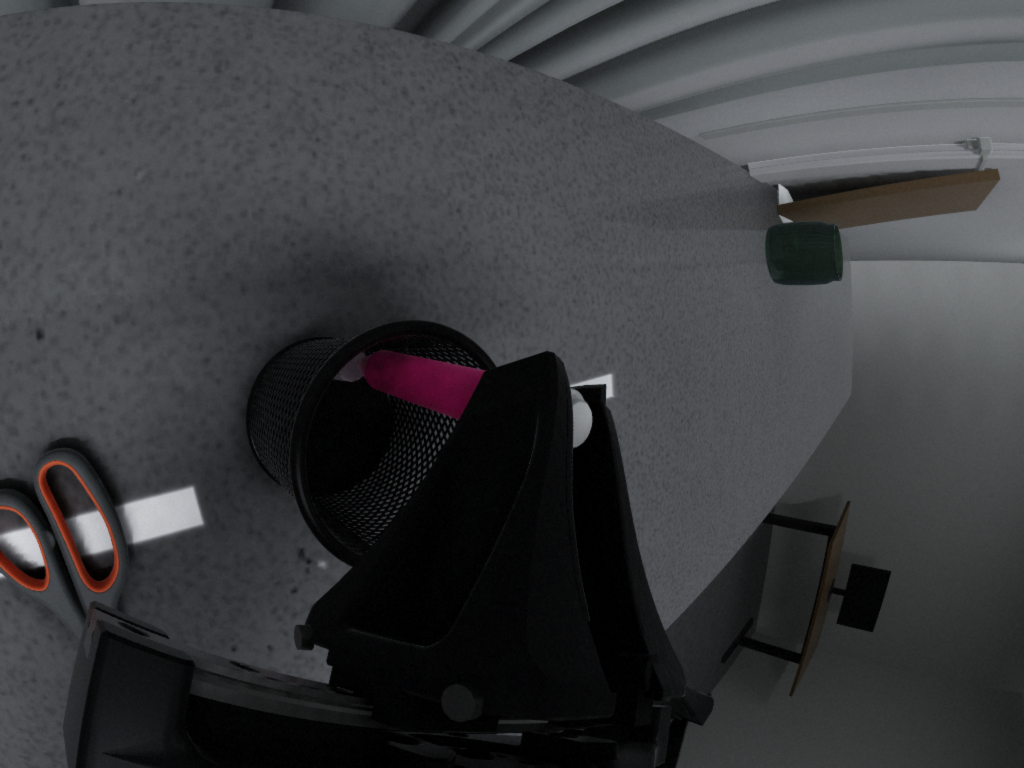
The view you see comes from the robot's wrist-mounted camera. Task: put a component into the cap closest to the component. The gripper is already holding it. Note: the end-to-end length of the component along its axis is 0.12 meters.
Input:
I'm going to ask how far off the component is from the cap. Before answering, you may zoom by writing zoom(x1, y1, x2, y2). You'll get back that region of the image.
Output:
zoom(310, 320, 410, 420)
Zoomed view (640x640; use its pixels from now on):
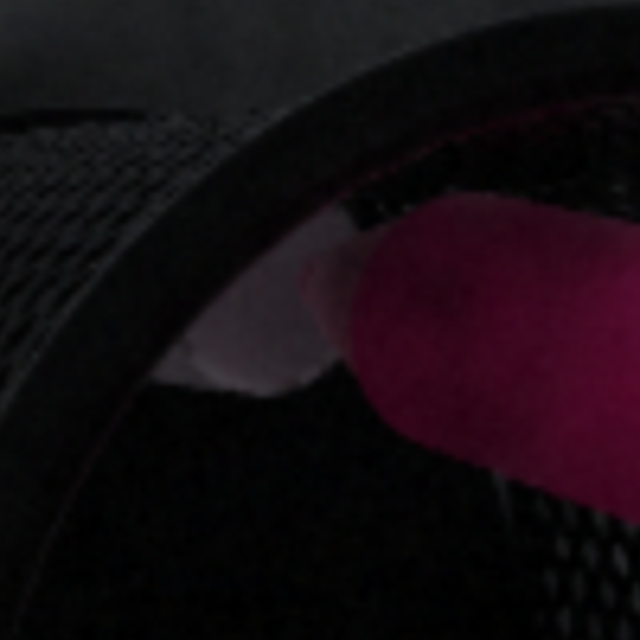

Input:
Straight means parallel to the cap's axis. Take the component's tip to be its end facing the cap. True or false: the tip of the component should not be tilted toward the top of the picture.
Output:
True

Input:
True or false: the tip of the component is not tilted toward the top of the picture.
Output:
False

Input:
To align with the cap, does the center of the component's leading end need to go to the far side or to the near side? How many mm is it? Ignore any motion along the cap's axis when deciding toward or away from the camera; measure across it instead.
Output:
1.9 mm to the far side

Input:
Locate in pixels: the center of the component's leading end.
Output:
x=315, y=278

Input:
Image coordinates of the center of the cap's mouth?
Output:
x=265, y=281

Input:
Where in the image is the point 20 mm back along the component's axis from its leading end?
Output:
x=445, y=316

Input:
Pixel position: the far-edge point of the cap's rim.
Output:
x=356, y=289

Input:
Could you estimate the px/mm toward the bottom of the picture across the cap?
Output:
14.3

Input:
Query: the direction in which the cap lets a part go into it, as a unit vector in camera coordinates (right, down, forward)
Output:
[-0.67, -0.07, 0.74]

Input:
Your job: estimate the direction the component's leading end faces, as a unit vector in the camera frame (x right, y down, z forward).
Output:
[-0.66, -0.15, 0.73]

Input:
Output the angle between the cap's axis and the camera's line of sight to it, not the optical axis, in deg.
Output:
23

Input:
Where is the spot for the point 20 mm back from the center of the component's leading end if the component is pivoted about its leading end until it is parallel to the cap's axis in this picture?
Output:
x=449, y=289

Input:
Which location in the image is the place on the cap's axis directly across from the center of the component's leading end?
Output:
x=341, y=288

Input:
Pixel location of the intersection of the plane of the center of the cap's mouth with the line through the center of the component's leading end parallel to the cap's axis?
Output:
x=241, y=272
